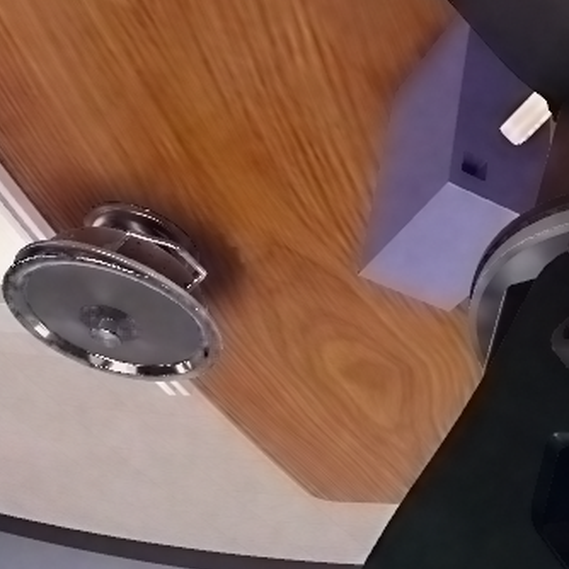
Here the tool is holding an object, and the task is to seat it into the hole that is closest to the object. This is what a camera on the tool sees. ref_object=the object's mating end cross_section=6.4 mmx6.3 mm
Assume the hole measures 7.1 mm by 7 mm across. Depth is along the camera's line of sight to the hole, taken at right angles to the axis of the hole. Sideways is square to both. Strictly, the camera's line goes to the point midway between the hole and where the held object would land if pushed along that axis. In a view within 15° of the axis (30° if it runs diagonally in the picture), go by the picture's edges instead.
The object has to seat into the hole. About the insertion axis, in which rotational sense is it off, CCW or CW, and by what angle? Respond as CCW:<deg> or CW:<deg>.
CW:34
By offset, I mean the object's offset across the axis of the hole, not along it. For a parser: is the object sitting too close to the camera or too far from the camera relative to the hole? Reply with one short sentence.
It is too far from the camera.
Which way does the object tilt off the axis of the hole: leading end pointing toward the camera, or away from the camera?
Toward
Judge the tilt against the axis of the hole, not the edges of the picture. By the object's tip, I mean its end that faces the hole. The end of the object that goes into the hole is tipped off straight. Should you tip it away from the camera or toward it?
away
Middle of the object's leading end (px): [512, 134]
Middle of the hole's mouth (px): [474, 165]
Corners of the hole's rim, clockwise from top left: [464, 149], [487, 160], [485, 181], [461, 170]
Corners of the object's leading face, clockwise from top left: [498, 129], [509, 122], [525, 140], [515, 147]
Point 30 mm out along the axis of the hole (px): [543, 95]
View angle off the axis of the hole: 48°
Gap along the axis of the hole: 9.7 mm
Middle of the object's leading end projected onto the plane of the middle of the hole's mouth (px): [491, 155]
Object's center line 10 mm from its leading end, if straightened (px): [534, 111]
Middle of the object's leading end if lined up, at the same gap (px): [495, 144]
